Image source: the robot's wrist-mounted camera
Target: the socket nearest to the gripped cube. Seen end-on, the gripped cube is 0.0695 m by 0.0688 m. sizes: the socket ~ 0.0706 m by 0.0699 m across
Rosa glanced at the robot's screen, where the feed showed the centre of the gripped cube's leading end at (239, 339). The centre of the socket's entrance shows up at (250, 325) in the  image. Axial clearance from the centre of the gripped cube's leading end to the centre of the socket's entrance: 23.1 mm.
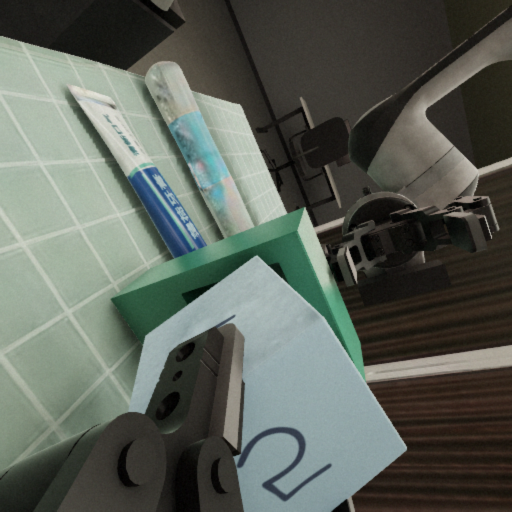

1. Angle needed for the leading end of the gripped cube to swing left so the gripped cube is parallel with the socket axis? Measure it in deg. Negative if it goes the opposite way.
-24
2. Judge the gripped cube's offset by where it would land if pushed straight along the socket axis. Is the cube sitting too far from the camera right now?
No
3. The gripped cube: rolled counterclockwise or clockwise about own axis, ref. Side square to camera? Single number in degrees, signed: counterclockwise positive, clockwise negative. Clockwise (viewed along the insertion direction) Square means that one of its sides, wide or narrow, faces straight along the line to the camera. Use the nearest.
16
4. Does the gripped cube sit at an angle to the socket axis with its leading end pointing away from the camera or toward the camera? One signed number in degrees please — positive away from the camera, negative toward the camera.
20
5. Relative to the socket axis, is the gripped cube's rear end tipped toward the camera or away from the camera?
Toward
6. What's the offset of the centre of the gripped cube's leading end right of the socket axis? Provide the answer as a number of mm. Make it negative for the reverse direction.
-3.0
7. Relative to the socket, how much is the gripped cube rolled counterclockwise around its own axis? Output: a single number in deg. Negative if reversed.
7
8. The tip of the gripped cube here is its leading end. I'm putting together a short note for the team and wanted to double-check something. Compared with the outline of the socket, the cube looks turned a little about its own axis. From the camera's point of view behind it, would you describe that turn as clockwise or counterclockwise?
Counterclockwise
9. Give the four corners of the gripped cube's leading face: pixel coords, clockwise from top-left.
(144, 335), (256, 254), (317, 343), (224, 414)
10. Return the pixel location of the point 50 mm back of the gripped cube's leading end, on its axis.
(266, 411)
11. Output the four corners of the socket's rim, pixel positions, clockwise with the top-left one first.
(180, 293), (278, 261), (323, 358), (229, 374)
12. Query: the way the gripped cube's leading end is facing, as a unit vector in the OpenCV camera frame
[-0.26, -0.25, 0.93]
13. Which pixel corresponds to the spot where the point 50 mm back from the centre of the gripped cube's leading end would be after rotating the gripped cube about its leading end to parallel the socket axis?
(201, 427)
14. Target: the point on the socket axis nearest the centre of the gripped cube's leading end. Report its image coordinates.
(240, 351)
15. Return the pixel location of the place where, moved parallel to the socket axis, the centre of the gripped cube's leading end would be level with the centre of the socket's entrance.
(250, 314)
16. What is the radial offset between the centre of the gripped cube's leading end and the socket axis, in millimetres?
8.3 mm
